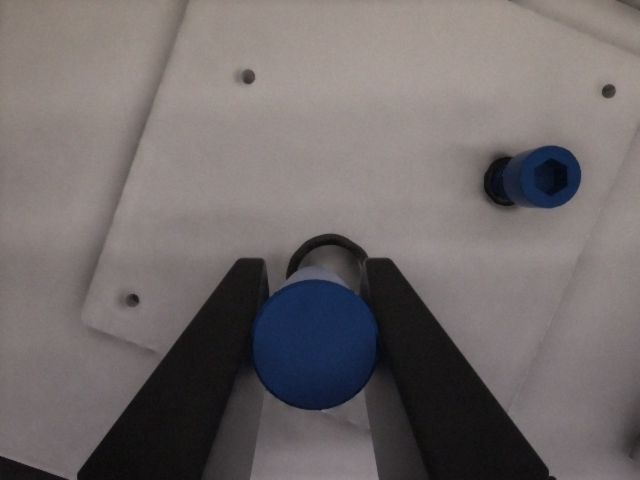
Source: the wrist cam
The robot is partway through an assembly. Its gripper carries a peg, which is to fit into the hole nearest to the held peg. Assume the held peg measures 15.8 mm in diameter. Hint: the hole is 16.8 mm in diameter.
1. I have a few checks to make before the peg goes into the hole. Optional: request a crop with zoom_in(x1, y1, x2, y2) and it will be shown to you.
zoom_in(140, 170, 450, 480)
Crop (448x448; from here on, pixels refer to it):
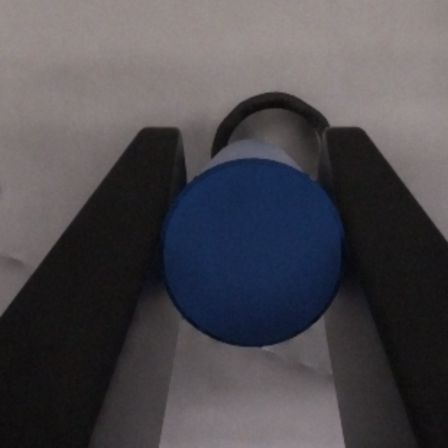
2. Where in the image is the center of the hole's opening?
(274, 157)
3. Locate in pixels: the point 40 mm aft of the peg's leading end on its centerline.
(252, 232)
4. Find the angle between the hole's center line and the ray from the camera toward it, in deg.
11°
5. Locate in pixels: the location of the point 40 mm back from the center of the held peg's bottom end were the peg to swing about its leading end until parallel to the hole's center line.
(252, 281)
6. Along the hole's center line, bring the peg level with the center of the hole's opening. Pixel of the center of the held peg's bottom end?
(251, 181)
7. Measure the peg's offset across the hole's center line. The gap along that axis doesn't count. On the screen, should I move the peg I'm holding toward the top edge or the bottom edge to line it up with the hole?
top
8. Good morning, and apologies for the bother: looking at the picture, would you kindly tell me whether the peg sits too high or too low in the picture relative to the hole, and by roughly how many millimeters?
Too low, by 4 mm
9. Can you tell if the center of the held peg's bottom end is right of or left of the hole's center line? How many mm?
Left, 4 mm
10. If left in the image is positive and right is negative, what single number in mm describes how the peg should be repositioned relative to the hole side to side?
-4 mm
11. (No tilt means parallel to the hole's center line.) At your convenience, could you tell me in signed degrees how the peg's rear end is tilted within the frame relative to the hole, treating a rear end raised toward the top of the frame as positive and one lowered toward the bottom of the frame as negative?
+7°
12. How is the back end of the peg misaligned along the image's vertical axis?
Tilted up
